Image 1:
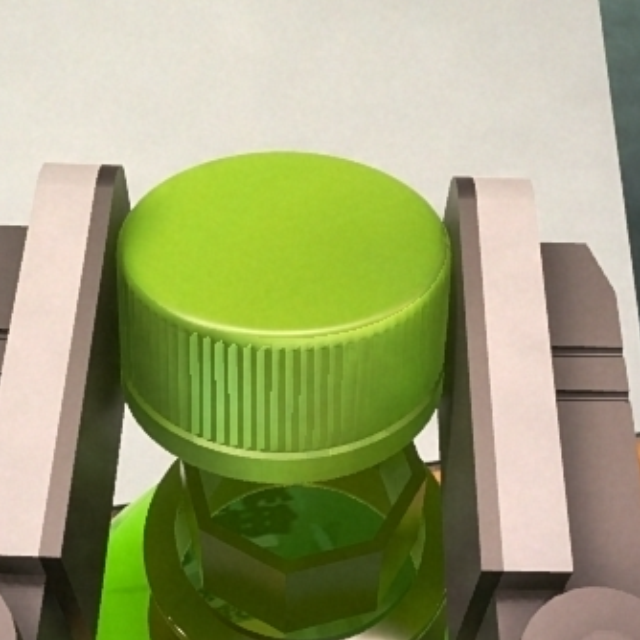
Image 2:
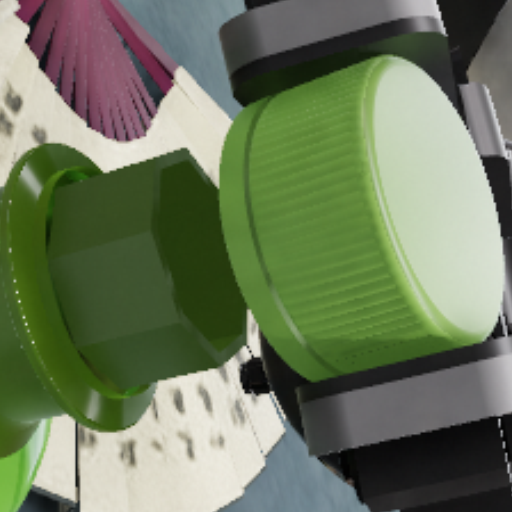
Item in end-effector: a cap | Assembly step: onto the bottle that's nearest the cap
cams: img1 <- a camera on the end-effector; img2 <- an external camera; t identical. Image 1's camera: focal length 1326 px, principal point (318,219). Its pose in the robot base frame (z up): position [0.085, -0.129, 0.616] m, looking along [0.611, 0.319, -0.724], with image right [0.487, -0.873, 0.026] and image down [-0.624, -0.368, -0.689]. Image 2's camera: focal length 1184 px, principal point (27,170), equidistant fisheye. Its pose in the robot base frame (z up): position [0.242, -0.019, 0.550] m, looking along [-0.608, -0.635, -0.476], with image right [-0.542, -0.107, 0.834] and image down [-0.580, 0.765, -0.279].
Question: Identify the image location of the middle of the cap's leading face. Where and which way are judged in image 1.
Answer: (282,369)
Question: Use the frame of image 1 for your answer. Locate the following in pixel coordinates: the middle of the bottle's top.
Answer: (302,462)
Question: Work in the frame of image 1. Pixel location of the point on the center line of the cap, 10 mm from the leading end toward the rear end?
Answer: (283,284)
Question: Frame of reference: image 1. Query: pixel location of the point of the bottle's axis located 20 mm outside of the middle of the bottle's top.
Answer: (306,337)
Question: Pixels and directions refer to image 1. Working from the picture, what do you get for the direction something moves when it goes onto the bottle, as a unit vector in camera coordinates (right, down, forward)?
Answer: [-0.03, 0.69, 0.72]
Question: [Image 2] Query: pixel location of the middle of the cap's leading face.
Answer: (306,241)
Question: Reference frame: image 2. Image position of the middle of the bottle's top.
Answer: (204,253)
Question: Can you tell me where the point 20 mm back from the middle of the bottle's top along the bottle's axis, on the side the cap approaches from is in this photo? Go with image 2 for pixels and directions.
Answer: (379,203)
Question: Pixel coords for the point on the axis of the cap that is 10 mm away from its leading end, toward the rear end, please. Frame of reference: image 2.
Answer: (391,213)
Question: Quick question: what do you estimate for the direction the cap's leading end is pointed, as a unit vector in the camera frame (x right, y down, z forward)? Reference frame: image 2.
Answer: [-0.70, 0.30, 0.64]
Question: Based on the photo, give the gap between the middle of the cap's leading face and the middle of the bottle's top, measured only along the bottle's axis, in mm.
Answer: 12 mm
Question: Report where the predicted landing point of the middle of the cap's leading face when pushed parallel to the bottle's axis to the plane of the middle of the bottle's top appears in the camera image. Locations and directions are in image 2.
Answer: (199,271)
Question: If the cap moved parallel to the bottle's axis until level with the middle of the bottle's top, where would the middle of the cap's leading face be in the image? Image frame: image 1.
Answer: (282,442)
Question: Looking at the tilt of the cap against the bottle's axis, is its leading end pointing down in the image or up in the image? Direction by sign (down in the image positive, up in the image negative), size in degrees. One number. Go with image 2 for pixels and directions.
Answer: 2
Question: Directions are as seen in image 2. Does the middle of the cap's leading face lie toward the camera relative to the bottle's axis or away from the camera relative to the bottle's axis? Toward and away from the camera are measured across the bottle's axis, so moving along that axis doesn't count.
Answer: toward
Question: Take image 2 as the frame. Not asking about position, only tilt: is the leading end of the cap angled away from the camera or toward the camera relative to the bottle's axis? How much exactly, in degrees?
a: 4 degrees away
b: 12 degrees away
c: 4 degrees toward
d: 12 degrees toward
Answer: b
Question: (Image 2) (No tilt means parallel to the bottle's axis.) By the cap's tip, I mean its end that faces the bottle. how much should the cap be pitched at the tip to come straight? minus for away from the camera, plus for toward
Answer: +12°
